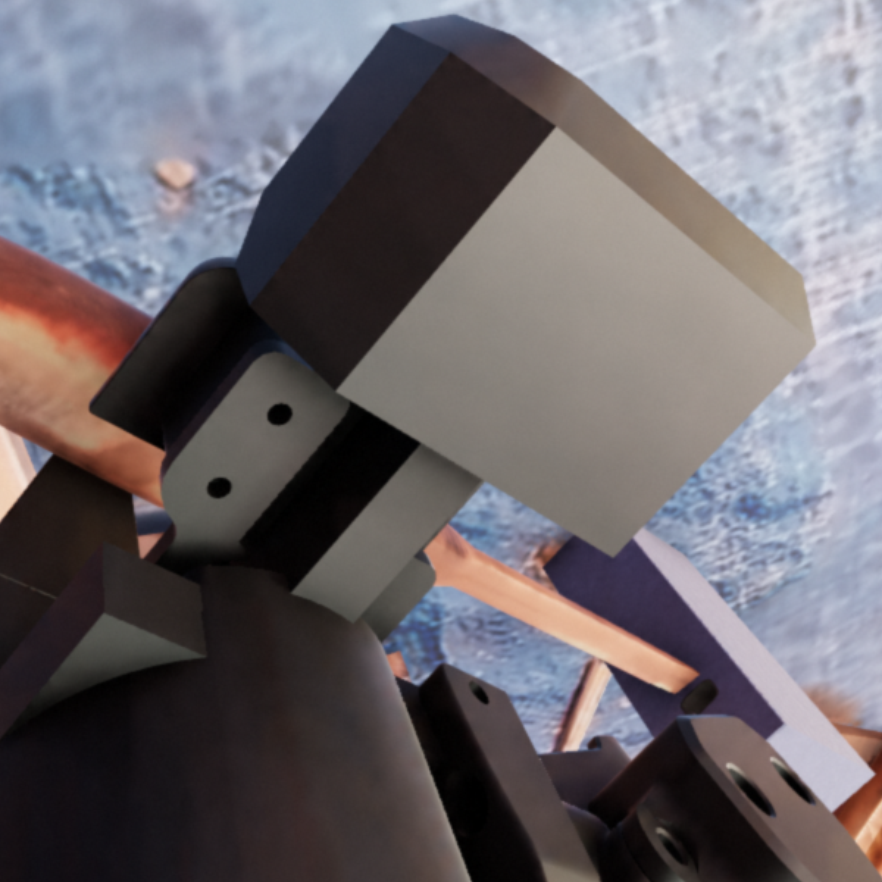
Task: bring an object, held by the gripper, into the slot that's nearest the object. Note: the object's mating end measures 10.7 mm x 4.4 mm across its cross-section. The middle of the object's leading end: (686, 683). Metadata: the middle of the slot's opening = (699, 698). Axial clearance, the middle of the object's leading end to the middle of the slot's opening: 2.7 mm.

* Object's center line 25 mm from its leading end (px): (637, 656)
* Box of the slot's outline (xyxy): [682, 681, 716, 716]
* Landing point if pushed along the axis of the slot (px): (691, 685)
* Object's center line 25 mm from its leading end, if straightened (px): (638, 656)
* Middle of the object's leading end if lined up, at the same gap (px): (694, 695)
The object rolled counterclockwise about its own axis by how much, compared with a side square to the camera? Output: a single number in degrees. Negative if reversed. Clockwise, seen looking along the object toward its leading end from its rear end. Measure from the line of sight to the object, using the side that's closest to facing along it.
-32
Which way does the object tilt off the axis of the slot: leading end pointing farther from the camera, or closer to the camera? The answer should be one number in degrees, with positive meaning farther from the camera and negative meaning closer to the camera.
-1
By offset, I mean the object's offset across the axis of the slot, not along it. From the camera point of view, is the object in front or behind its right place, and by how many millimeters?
Behind, 3 mm
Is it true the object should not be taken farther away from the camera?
Yes
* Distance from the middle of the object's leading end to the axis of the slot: 4 mm
